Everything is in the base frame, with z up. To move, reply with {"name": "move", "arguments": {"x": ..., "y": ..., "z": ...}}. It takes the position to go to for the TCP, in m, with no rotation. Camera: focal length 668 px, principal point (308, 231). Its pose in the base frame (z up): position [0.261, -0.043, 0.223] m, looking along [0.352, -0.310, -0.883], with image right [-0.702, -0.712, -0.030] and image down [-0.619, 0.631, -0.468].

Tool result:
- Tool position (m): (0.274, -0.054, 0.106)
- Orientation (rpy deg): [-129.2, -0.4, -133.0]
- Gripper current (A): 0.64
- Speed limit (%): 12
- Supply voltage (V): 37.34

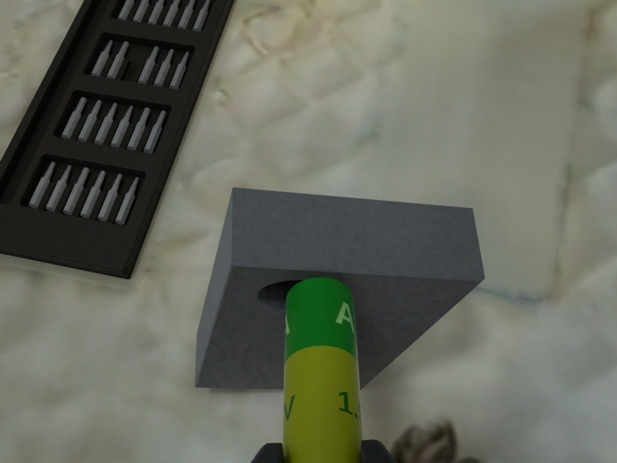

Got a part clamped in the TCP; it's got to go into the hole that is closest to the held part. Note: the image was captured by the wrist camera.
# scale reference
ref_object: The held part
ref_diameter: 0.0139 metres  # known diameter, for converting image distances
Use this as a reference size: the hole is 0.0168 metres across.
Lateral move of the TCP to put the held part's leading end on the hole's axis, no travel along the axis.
{"name": "move", "arguments": {"x": 0.278, "y": -0.050, "z": 0.098}}
